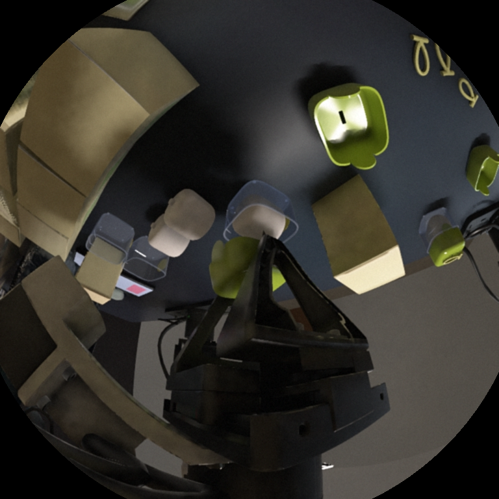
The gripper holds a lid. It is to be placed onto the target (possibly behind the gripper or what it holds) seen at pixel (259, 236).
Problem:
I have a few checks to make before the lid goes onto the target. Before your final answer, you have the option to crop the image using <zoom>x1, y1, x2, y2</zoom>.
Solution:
<zoom>180, 200, 280, 300</zoom>
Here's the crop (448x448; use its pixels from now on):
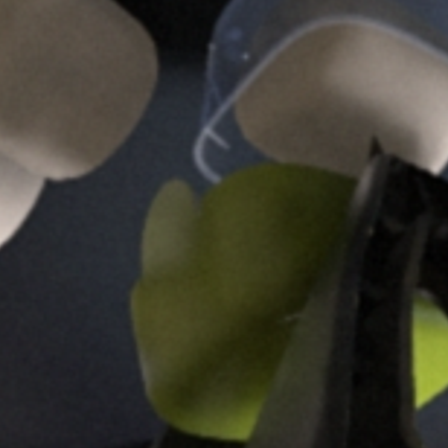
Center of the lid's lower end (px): (287, 223)
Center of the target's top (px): (355, 164)
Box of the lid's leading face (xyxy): [146, 171, 409, 265]
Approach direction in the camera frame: [0.00, -0.82, 0.57]
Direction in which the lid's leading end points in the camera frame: [-0.20, -0.77, 0.60]
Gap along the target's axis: 7.4 mm
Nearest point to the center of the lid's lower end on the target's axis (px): (357, 201)
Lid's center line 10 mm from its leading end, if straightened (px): (286, 276)
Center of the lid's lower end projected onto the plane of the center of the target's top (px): (287, 186)

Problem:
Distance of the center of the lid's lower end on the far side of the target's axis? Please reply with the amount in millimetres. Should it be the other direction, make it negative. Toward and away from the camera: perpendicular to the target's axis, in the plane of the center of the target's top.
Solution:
5.6

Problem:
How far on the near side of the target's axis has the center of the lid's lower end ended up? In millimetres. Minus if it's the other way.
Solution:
-5.6

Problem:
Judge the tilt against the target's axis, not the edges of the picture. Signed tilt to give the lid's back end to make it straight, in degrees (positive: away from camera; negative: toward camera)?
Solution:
+3°

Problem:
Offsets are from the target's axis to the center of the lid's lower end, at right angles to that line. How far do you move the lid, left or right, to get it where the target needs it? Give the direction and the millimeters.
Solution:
11.0 mm right

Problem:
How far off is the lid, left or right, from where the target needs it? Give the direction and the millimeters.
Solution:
11.0 mm left

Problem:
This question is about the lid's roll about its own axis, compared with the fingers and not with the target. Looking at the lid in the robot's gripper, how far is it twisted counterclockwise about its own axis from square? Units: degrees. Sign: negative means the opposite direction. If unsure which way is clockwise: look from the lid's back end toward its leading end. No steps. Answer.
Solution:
-1

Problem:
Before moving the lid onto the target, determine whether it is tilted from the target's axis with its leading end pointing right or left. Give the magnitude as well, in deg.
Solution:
Left, 12 degrees
